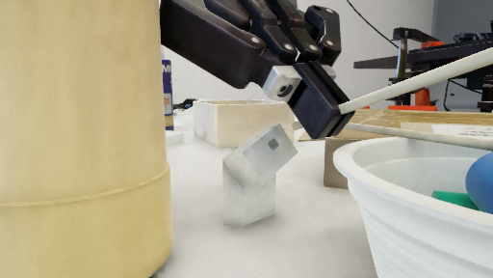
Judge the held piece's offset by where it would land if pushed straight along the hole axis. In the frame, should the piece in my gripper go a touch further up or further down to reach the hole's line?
down
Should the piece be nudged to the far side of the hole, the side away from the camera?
No
